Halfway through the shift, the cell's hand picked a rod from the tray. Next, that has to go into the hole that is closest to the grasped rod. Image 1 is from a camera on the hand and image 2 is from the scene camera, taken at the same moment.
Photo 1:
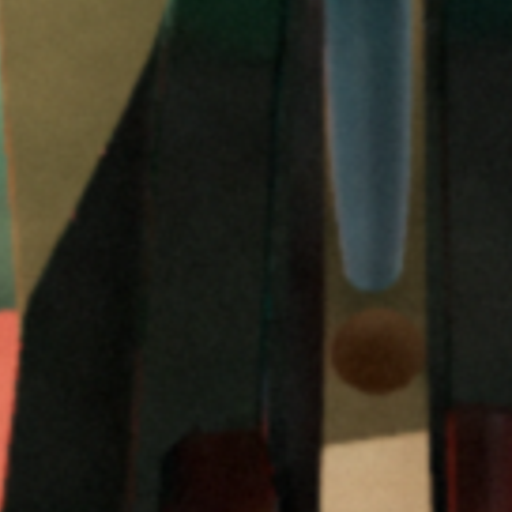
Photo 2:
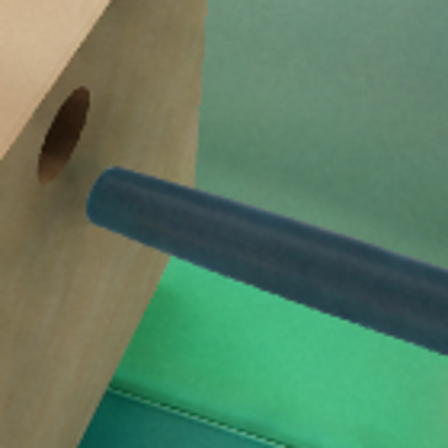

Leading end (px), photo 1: (372, 271)
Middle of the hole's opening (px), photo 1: (377, 350)
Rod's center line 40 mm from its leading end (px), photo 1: (366, 26)
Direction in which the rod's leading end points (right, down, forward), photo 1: [-0.01, 0.63, 0.77]
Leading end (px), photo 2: (93, 191)
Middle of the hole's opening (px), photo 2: (64, 134)
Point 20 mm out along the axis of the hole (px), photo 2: (292, 214)
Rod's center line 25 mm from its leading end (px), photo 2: (367, 284)
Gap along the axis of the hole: 2.7 mm
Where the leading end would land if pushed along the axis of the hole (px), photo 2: (65, 181)
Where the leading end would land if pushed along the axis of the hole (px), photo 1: (372, 285)
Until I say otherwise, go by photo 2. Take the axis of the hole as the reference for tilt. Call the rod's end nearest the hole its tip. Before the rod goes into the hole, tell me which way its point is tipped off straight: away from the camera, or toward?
Toward
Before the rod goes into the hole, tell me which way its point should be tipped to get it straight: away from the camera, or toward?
Away
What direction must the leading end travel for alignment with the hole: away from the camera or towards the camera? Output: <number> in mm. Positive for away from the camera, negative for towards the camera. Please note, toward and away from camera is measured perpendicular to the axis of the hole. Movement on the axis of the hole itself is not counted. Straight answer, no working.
-5.4
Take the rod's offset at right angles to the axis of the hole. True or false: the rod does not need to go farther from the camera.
True
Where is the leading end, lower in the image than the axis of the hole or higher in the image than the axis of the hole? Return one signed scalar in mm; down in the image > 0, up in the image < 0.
3.5
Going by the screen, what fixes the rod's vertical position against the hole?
Bring it higher
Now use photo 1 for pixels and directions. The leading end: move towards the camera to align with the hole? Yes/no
Yes
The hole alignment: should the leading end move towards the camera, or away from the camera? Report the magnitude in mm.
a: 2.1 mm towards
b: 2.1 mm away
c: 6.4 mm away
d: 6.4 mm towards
d
